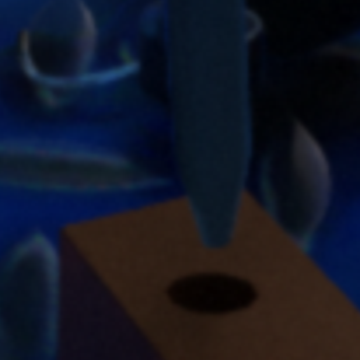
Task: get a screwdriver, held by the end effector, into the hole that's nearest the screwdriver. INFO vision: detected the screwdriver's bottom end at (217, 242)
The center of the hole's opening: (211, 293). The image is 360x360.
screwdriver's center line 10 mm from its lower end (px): (209, 139)
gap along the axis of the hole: 0.50 cm
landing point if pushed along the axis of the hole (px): (214, 293)
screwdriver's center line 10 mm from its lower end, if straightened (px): (223, 134)

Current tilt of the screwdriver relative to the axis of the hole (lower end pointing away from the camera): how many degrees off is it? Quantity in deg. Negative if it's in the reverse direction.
4

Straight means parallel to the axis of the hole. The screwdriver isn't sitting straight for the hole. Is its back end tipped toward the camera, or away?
Toward

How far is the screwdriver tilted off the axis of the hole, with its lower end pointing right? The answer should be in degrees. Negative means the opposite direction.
6
